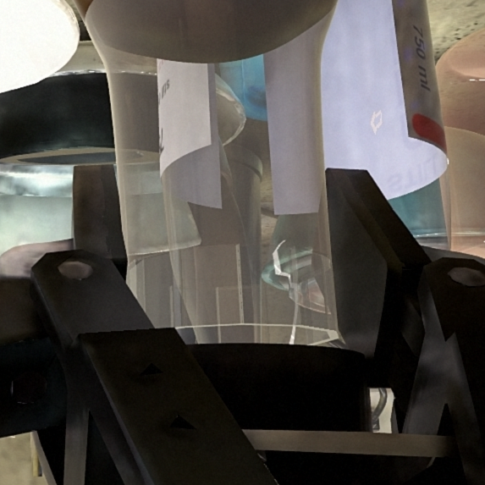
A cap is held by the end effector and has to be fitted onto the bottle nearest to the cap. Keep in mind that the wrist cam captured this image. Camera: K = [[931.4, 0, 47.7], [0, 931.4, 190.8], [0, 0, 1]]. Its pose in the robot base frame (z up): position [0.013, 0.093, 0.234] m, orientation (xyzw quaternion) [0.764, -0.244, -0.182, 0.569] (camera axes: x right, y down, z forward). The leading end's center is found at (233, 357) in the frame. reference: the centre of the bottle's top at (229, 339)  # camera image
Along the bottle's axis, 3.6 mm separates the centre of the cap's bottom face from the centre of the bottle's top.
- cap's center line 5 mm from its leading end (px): (234, 389)
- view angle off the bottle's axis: 83 degrees
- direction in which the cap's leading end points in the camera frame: [0.02, -0.96, 0.27]
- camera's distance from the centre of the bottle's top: 16.0 cm
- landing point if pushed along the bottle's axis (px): (232, 335)
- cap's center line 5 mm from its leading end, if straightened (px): (235, 389)

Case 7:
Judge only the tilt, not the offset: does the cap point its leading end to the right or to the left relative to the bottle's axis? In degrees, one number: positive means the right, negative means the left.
+1

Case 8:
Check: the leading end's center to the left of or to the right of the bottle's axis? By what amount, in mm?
right, 0.5 mm

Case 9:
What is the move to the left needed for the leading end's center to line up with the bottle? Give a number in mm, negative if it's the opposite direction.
+0.5

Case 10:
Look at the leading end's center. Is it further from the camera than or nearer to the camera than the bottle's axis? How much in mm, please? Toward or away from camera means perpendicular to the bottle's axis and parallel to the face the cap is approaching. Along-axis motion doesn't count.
nearer, 4.5 mm

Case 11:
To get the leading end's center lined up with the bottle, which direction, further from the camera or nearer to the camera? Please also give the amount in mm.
further, 4.5 mm

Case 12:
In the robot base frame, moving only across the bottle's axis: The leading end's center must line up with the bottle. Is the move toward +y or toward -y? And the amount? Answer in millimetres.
-y, 3.9 mm

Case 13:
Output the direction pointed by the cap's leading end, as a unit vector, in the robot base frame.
[0.02, 0.00, -1.00]

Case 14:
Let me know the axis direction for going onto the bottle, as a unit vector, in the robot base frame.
[0.00, 0.00, -1.00]
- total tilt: 1 degree
